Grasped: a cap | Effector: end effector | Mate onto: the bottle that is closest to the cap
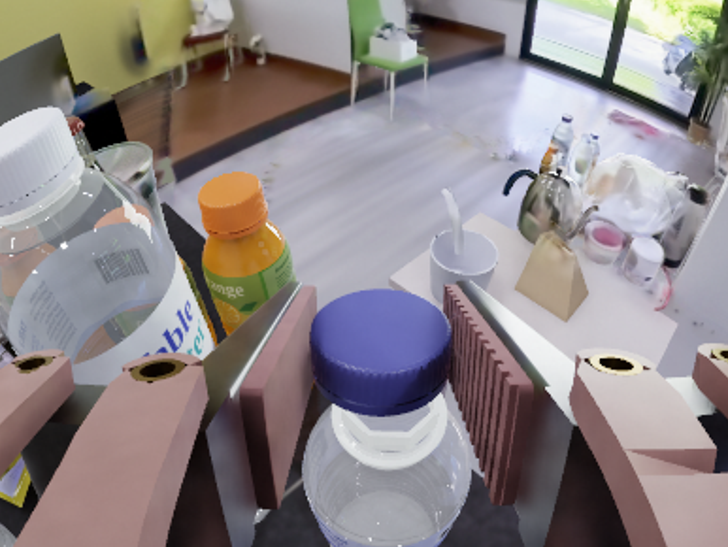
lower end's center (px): (380, 365)
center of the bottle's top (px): (390, 392)
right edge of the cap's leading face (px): (448, 366)
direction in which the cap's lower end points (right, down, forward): [0.01, 0.81, 0.58]
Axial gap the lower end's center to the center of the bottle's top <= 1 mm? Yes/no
no
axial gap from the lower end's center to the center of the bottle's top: 11.7 mm
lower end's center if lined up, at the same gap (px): (391, 366)
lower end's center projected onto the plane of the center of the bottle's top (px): (380, 392)
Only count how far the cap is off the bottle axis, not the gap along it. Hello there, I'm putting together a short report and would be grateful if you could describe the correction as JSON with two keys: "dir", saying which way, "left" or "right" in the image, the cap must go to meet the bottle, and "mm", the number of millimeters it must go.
{"dir": "right", "mm": 2.5}
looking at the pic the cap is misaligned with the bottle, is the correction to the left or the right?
to the right
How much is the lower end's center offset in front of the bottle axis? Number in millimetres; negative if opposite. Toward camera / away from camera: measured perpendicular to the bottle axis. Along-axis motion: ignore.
-0.1
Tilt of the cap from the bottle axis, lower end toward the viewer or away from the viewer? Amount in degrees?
14 deg toward
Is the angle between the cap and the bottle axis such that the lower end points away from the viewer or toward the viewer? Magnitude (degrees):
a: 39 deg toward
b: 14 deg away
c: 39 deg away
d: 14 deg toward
d
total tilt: 14 deg
